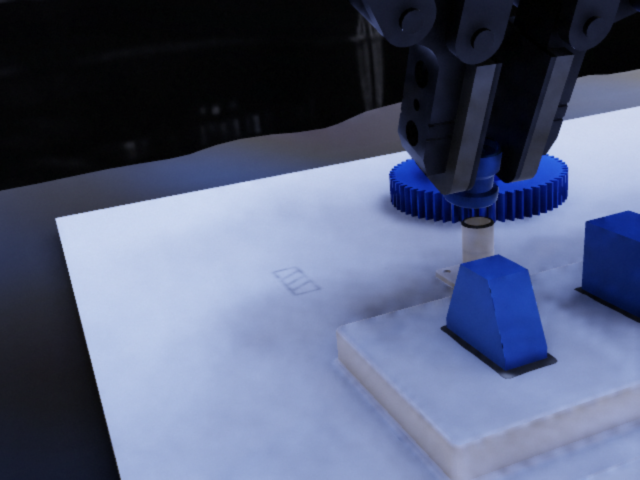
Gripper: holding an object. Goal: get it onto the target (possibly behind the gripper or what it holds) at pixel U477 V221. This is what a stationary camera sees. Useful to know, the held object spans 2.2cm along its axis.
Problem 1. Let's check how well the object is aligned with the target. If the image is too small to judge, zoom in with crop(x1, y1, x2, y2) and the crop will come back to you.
crop(410, 170, 510, 270)
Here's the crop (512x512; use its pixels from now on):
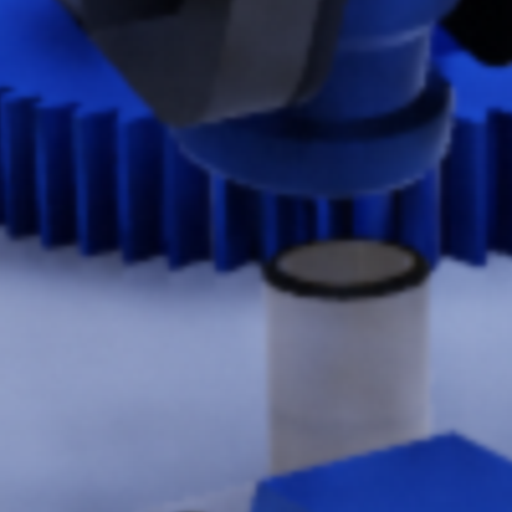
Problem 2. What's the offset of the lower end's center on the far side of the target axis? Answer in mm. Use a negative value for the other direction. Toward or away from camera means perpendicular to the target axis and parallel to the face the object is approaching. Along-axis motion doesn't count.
9
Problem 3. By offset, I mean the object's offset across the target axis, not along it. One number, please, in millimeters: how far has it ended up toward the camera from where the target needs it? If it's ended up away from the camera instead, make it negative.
-9 mm
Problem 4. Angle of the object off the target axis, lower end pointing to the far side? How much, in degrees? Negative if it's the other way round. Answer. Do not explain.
10.9
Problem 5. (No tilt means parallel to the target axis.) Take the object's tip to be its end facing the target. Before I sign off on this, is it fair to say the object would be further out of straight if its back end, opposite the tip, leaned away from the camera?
No
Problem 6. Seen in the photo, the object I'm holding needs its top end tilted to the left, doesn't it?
Yes
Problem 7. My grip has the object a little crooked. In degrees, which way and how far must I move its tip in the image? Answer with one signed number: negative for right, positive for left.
-7.5°
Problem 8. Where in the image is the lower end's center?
(304, 135)
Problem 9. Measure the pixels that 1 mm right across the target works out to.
20.0
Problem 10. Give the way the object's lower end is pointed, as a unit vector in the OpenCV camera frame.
[-0.01, 0.85, 0.53]
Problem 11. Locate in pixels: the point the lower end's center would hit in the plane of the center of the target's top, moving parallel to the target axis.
(306, 209)
